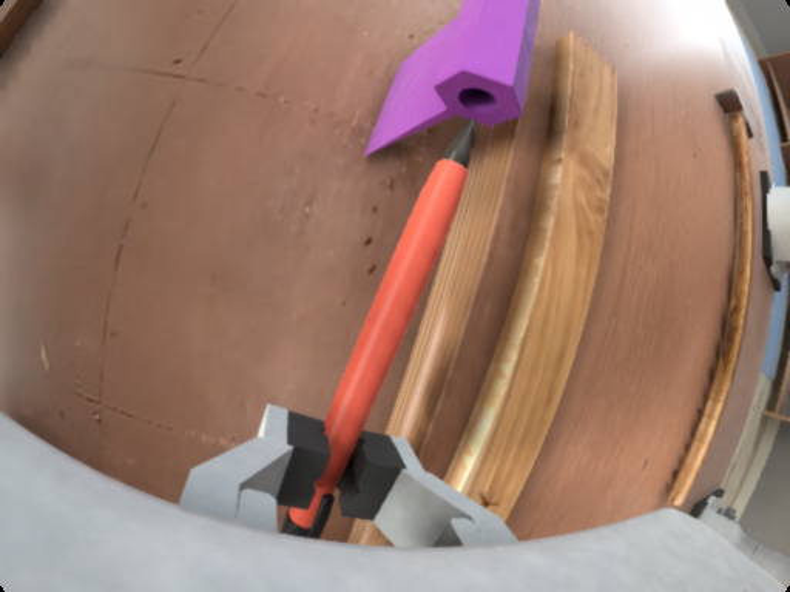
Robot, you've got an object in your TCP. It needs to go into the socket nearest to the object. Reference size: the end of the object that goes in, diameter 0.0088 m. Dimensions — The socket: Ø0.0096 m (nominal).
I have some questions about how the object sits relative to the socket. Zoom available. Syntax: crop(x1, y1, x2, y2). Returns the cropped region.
crop(350, 50, 560, 260)
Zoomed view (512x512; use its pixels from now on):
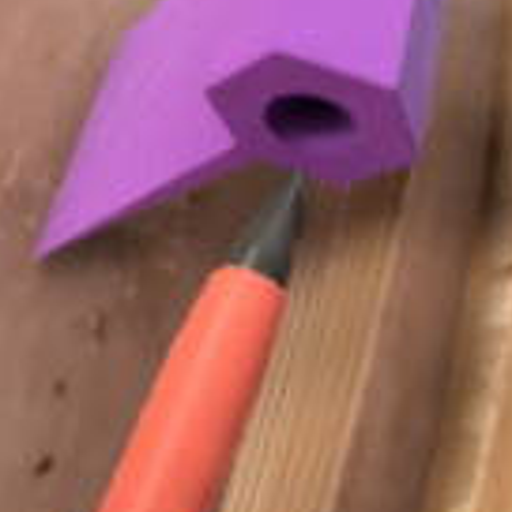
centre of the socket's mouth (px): (311, 124)
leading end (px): (301, 167)
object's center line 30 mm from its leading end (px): (185, 443)
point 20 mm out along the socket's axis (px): (264, 294)
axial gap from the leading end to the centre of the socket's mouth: 0.0053 m
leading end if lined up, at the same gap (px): (300, 165)
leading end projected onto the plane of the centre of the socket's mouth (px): (312, 127)

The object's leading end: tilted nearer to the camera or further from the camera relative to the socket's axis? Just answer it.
nearer

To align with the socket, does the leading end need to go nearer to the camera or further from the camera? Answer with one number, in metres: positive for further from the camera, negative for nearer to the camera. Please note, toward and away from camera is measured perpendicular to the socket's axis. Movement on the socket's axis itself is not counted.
-0.0004

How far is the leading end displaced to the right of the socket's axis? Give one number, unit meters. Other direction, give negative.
0.0001

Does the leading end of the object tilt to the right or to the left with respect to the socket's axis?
right

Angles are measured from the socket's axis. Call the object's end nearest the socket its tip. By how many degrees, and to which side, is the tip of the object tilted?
6° to the right
